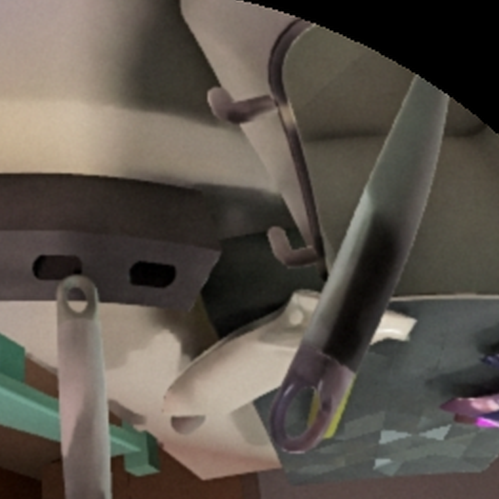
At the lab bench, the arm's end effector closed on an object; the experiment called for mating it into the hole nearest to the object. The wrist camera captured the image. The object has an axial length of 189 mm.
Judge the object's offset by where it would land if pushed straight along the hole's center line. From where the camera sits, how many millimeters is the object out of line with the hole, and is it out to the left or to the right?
6 mm, to the right
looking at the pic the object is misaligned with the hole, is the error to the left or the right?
to the right
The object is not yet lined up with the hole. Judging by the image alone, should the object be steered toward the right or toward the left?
Toward the left
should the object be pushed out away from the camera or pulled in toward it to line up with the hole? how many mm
pulled in toward the camera, 3 mm
